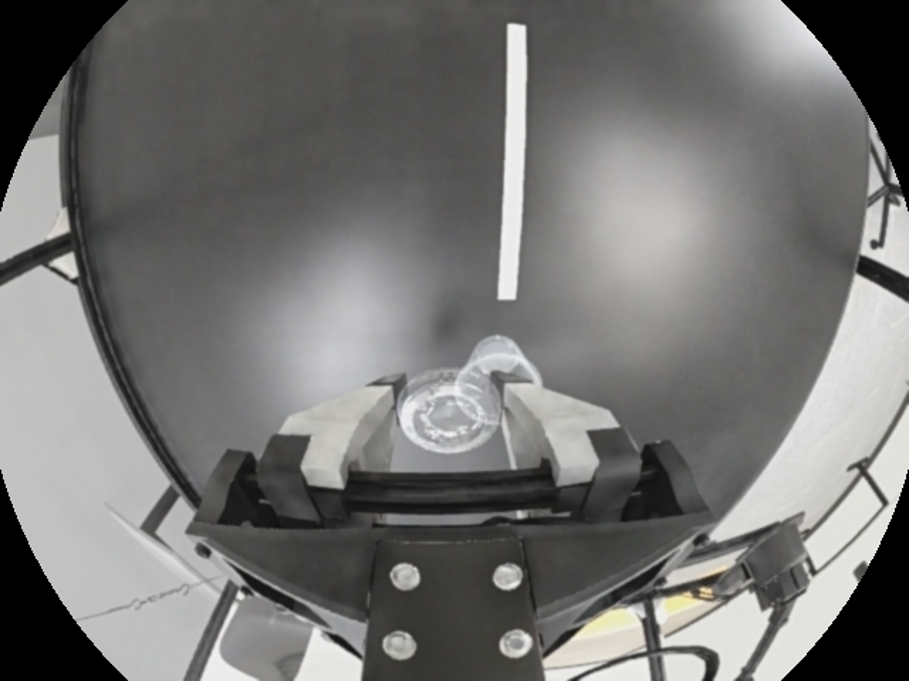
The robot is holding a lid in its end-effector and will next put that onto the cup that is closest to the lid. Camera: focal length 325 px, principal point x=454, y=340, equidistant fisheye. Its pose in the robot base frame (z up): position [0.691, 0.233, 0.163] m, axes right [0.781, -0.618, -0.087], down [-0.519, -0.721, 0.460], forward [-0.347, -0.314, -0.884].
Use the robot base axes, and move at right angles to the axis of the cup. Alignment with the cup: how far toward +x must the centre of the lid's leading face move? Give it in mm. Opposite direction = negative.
17.6
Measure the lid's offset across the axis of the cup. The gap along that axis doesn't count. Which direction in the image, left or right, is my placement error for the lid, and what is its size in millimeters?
Left, 22.4 mm
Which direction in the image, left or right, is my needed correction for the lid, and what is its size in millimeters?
Right, 22.4 mm
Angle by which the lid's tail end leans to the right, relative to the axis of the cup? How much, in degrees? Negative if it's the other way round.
6
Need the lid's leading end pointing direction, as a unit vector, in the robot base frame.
[-0.06, 0.11, -0.99]
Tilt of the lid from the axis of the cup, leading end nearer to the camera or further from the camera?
Nearer
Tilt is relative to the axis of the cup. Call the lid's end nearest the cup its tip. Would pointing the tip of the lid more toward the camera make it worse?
Yes
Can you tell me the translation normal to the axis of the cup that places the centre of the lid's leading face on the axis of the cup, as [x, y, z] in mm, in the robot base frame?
[17.6, -14.0, 0.0]
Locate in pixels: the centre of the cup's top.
x=498, y=392
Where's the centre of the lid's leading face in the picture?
x=449, y=410
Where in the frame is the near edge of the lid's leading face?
x=449, y=367
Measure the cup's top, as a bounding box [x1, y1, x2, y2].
[453, 353, 543, 425]
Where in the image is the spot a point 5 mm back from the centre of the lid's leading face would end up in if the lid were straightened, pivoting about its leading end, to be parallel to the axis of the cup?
x=448, y=417
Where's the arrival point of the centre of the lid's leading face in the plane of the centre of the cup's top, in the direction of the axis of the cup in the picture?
x=452, y=390
